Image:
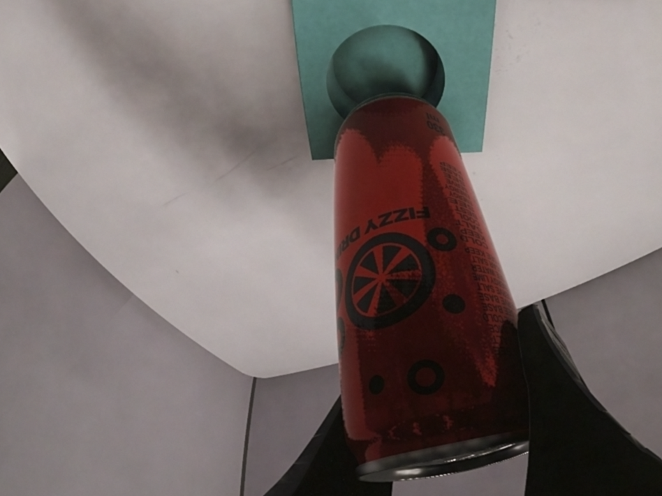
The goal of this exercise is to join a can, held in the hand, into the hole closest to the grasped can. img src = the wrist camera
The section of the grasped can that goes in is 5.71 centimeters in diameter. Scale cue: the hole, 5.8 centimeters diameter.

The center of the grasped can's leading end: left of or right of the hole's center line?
right
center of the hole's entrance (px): [385, 82]
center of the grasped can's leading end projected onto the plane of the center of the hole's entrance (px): [392, 128]

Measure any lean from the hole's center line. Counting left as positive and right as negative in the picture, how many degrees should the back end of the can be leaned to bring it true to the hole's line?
4°

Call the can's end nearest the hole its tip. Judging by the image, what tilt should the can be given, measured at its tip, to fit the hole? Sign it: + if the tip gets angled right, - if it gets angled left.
4°
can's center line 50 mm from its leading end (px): [405, 211]

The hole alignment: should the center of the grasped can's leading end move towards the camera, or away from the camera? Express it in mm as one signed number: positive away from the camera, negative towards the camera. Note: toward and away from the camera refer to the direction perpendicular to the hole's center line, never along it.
-25.6

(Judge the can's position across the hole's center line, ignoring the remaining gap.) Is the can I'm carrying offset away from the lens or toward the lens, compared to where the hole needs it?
It's offset away from the lens.

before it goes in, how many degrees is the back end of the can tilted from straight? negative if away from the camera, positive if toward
-5°
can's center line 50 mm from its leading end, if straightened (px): [396, 203]
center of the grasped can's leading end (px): [392, 138]
